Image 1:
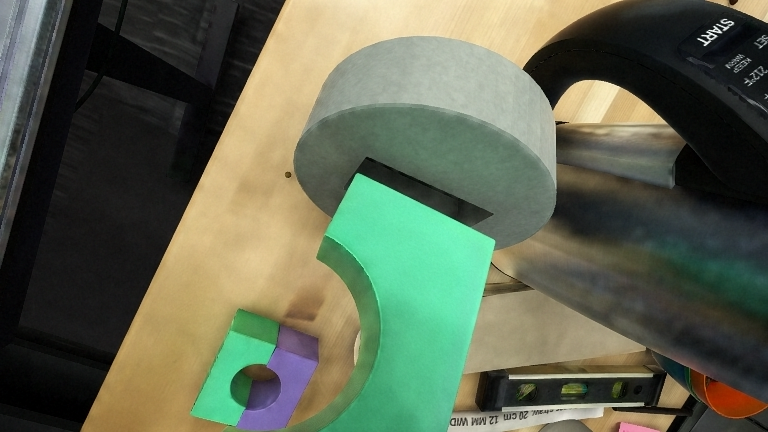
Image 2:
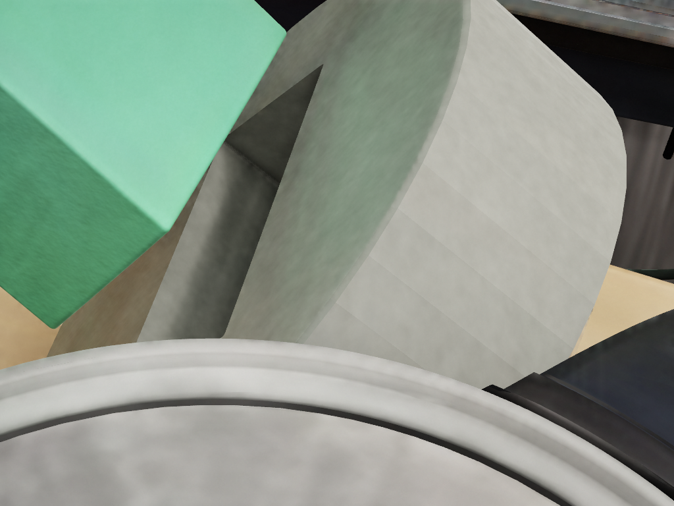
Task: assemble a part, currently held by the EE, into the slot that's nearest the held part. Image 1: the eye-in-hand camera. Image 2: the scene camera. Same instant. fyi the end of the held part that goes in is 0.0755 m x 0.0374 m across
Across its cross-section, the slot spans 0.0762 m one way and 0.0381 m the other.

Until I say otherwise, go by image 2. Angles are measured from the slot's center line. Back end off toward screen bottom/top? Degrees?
Toward screen top, 4.8°
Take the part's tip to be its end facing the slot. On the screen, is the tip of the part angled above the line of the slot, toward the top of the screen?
No
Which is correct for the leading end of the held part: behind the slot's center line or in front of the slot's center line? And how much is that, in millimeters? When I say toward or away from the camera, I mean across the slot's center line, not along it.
3 mm in front
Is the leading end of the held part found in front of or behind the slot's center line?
in front
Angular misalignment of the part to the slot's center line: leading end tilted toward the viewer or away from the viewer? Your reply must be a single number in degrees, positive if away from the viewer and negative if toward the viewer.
-7.4
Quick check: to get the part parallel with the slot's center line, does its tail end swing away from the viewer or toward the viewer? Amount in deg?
7.4° toward
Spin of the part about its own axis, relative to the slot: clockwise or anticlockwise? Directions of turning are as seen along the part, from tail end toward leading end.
anticlockwise
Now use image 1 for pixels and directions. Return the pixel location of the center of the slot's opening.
[416, 201]
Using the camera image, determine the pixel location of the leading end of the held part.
[414, 220]
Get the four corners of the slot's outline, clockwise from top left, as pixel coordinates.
[366, 155], [494, 214], [454, 236], [342, 189]
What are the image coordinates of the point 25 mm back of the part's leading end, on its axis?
[398, 261]
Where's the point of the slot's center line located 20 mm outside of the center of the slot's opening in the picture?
[409, 232]
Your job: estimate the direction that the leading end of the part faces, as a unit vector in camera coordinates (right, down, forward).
[0.36, -0.81, 0.47]
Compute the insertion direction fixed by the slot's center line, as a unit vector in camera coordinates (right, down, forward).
[0.22, -0.86, 0.47]
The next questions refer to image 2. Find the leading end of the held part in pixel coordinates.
[180, 173]
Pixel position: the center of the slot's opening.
[222, 225]
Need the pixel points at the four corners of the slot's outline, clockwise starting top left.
[221, 140], [325, 60], [224, 335], [110, 404]
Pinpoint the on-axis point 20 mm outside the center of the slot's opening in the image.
[145, 167]
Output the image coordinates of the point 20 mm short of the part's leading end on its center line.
[103, 105]
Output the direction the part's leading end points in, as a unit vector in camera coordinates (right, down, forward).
[0.72, 0.65, 0.25]
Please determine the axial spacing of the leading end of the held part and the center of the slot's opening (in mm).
14
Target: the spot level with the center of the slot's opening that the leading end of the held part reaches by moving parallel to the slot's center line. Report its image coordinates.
[235, 215]
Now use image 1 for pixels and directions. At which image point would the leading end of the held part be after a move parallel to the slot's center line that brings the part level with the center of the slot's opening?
[419, 197]
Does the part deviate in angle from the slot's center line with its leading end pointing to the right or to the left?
right
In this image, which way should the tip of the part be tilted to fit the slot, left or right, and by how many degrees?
Left, 8.7 degrees
